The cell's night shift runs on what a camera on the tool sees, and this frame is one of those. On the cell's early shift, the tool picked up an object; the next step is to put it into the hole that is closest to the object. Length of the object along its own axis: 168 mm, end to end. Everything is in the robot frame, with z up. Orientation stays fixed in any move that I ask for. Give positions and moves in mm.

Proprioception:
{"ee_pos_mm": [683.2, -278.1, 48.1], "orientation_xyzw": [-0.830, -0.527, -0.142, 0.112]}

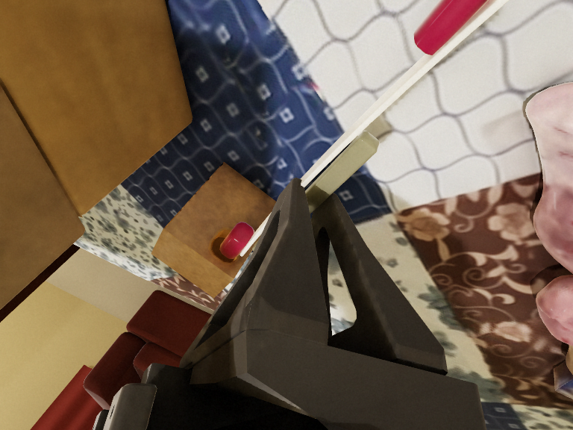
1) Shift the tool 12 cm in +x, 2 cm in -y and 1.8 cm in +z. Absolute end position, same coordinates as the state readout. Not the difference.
[803.2, -298.1, 66.1]
